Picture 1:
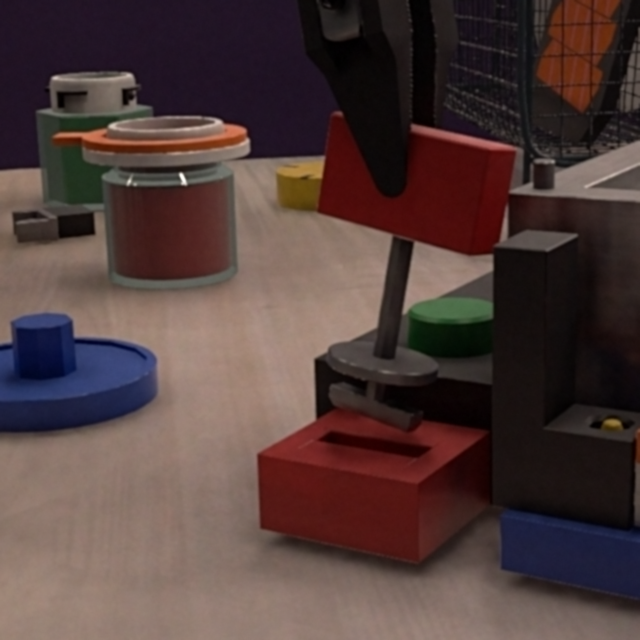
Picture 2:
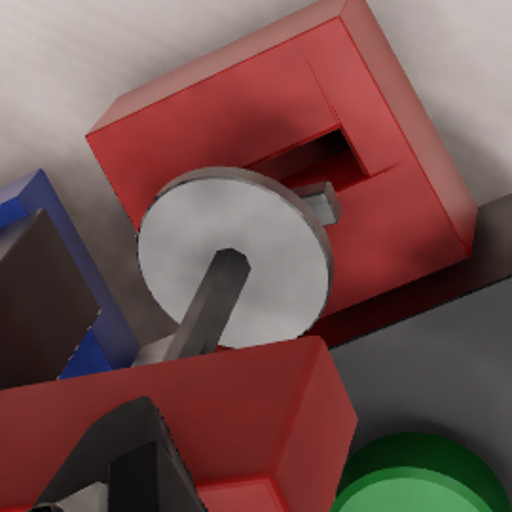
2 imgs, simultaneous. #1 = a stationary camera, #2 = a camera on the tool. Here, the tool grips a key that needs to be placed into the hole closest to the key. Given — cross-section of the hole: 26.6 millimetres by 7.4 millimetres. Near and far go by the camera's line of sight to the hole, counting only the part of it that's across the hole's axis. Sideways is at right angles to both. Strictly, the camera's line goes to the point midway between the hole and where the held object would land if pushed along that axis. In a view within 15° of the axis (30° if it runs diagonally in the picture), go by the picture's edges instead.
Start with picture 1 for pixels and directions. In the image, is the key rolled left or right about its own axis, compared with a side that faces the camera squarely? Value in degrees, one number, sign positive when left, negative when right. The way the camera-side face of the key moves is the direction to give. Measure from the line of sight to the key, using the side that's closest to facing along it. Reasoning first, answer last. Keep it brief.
Across its leading end, its midline runs from (334, 403) to (413, 433)
Square to the camera, that would run from (323, 409) to (422, 426)
So it's rolled about 34° left
Final answer: 34
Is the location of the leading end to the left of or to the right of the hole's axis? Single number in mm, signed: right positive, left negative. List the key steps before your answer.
Leading end at (373, 418), hole at (372, 443)
Gap along the axis ≈ 6.2 mm
Pushed straight in, it lands at (373, 443)
Its miss has a component of 0.8 px right
Scale that way ≈ 4.27 px/mm
Offset = 0.8 / 4.27 = 0.2 mm
Final answer: 0.2
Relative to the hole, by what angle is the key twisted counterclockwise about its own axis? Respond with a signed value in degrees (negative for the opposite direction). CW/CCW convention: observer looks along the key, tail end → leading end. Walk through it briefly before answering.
Across its leading end, its midline runs from (334, 403) to (413, 433)
Matched to the hole, that would run from (330, 404) to (417, 432)
So it's rolled about 8° clockwise
Final answer: -8
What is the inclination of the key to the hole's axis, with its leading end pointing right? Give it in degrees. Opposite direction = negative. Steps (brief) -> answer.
Leading end at (373, 418)
50 mm back along its center line: (408, 208)
If it were straight, that would be at (369, 206)
The difference has a component of 39.7 px right
At about 4.45 px/mm, that's 39.7 / 4.45 = 8.9 mm
Its tail end leans asin(8.9 / 50) = 10° that way, so its leading end points left
Final answer: -10
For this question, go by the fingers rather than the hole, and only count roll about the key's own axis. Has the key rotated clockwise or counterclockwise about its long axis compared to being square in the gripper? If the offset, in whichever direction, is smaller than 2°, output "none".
clockwise
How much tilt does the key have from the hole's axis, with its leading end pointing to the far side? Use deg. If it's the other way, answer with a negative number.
-2
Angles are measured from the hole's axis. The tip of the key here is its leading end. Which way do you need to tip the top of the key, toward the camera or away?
toward
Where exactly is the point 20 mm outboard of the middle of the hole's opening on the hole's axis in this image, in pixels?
(371, 361)
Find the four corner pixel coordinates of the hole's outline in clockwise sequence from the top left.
(315, 439), (331, 430), (431, 447), (416, 457)
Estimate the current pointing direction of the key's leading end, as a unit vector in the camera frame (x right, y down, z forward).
[-0.15, 0.96, 0.23]
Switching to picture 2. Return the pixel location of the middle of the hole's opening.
(268, 189)
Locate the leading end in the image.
(259, 206)
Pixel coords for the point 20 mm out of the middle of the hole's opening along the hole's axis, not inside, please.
(241, 244)
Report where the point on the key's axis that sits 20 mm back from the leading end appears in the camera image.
(221, 287)
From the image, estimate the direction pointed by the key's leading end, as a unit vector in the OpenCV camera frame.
[0.33, -0.35, 0.88]
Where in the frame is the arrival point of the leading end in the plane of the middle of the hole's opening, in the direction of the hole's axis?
(267, 189)
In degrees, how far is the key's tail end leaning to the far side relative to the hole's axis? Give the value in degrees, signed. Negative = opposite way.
10
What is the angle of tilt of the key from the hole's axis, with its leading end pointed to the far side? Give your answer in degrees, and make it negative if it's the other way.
-10
